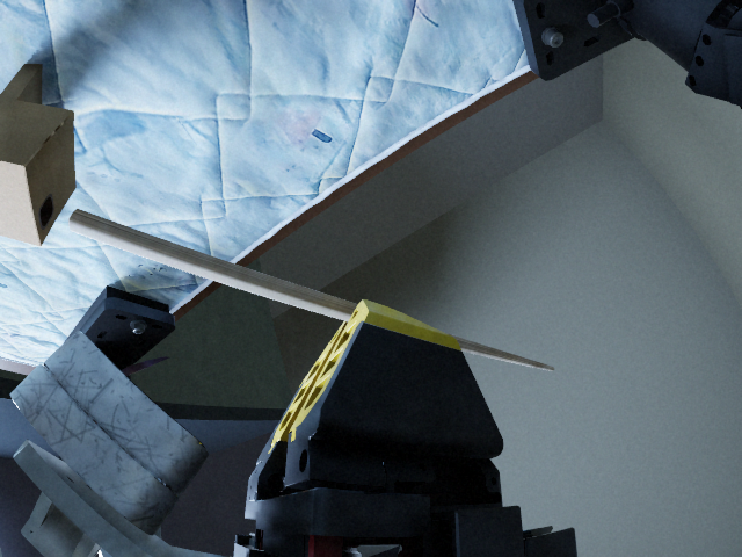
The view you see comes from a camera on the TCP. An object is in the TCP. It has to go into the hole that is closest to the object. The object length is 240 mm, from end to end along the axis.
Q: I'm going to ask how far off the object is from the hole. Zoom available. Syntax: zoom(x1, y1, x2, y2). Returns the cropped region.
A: zoom(10, 170, 150, 310)
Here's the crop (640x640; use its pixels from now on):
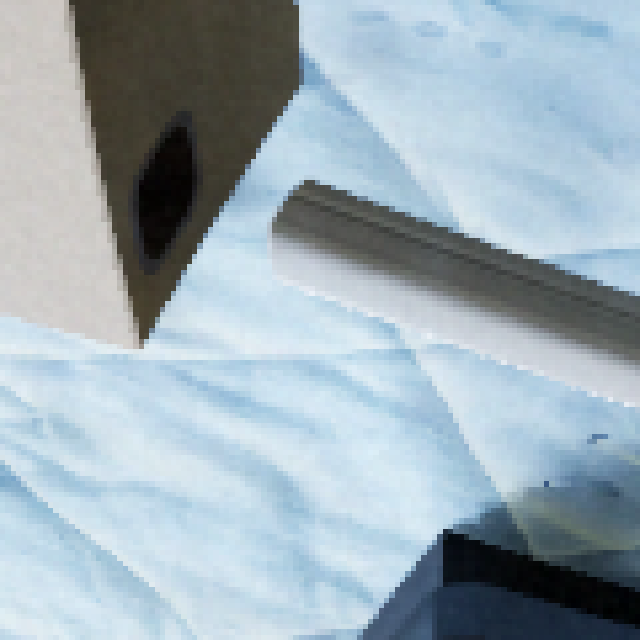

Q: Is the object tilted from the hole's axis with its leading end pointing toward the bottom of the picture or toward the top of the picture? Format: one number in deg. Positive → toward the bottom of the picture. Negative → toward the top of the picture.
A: -5

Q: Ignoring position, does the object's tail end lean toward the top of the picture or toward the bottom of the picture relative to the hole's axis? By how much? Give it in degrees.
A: Down, 5°

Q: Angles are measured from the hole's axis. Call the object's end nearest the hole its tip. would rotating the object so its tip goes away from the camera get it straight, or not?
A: no

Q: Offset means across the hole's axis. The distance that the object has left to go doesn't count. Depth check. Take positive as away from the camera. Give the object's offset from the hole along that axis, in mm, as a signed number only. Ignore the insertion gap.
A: -4

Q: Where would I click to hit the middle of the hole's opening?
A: (166, 192)

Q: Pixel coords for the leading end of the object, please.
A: (286, 226)

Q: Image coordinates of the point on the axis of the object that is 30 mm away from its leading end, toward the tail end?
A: (602, 339)

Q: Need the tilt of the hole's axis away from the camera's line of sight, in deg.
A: 64°

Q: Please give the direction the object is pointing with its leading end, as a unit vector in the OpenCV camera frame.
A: [-0.88, -0.30, -0.37]

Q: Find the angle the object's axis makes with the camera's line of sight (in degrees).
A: 65°

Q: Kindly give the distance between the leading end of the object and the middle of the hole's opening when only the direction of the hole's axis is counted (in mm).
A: 14 mm

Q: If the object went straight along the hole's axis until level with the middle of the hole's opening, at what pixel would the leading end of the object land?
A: (144, 191)
